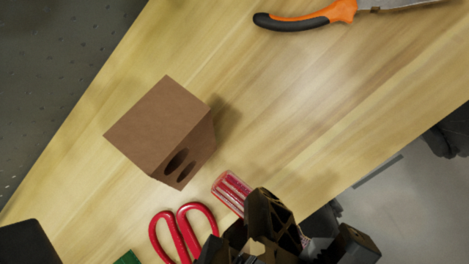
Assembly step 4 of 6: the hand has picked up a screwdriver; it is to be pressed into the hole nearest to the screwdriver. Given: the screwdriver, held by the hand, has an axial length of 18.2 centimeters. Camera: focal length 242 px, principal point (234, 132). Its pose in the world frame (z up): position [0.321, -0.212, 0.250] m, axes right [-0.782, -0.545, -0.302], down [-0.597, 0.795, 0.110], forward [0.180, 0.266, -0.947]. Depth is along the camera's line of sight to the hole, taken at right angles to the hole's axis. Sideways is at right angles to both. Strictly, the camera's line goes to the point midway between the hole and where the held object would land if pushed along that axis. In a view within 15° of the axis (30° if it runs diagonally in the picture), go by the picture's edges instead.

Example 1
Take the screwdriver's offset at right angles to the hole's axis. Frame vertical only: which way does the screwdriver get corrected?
Toward the bottom
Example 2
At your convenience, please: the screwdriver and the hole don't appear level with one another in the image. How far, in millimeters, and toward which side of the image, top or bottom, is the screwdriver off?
Toward the top, 9 mm
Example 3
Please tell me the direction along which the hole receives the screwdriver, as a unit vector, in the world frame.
[1.00, 0.00, 0.00]
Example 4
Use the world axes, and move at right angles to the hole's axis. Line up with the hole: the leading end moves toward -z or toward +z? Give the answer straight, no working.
+z
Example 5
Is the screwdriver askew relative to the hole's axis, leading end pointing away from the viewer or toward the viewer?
Away
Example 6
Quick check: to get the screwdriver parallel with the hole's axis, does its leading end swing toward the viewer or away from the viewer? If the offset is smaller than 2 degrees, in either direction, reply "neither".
Toward
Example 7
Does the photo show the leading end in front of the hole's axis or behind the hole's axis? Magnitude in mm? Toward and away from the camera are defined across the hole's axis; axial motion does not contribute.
Unclear from this view: somewhere between 3 mm in front and 8 mm behind. A closer look or another angle would help.
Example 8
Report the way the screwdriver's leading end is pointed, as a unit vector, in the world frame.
[0.99, 0.05, -0.11]
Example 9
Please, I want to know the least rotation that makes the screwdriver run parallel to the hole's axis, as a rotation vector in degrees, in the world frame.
[0, -7, -3]
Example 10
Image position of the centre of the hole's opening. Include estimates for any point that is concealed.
(177, 161)
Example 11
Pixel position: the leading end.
(218, 179)
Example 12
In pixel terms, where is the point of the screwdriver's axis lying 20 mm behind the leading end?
(239, 197)
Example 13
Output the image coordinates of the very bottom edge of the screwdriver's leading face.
(209, 190)
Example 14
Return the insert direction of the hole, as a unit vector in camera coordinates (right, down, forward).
[-0.78, -0.60, 0.18]
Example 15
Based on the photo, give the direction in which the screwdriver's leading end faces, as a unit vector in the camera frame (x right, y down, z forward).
[-0.77, -0.56, 0.30]
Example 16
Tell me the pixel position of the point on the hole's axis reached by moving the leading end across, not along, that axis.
(210, 188)
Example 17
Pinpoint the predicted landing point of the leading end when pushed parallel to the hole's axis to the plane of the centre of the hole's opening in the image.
(186, 152)
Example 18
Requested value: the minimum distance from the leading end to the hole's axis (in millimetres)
10 mm
